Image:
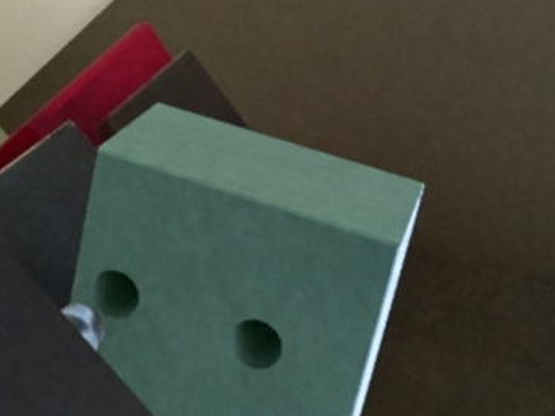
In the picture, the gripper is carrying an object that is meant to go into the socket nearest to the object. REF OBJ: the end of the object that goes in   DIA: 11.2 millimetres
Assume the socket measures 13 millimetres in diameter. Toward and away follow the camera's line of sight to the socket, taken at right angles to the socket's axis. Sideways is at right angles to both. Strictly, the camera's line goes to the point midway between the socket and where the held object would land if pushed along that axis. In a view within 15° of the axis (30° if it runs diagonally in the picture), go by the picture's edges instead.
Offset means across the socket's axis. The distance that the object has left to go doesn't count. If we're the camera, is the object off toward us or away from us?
toward us
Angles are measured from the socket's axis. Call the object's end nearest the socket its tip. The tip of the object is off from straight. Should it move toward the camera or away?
toward
